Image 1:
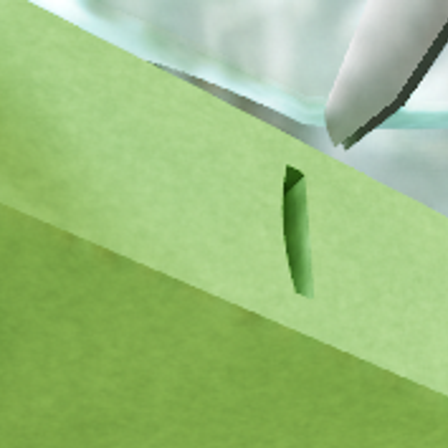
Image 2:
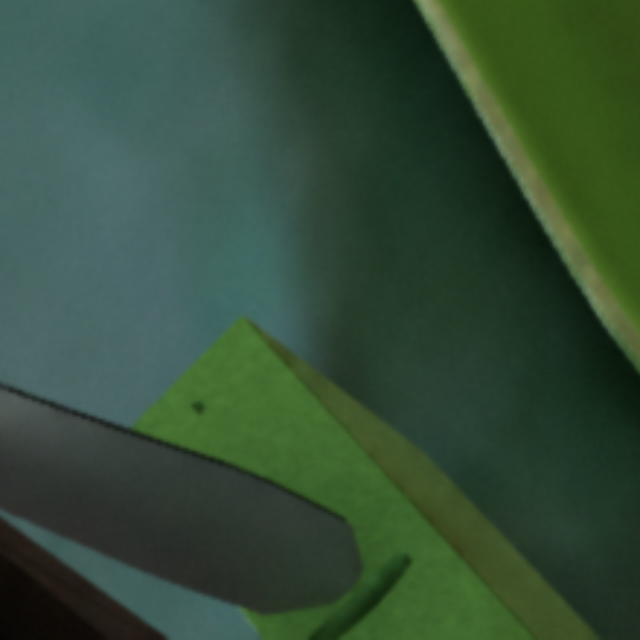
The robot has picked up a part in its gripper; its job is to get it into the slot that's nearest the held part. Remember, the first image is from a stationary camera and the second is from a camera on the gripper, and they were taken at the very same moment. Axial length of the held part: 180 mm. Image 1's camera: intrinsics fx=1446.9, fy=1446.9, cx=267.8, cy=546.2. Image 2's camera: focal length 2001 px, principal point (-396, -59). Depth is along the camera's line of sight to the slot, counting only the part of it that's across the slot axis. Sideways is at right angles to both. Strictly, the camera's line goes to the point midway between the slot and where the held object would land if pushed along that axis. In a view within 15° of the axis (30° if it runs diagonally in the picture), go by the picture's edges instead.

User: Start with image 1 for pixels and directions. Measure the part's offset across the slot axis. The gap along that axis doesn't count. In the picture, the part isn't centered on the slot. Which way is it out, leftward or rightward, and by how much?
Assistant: Leftward, 4.0 mm

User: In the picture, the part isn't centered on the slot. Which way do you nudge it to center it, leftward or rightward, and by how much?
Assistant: Rightward, 4.0 mm

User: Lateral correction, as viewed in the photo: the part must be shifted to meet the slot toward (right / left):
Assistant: Right

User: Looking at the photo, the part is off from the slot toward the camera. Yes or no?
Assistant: Yes

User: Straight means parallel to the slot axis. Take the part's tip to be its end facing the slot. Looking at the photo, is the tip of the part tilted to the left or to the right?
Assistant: To the right.

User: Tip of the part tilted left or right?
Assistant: Right

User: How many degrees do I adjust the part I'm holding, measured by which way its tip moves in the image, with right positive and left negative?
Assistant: -9.2°
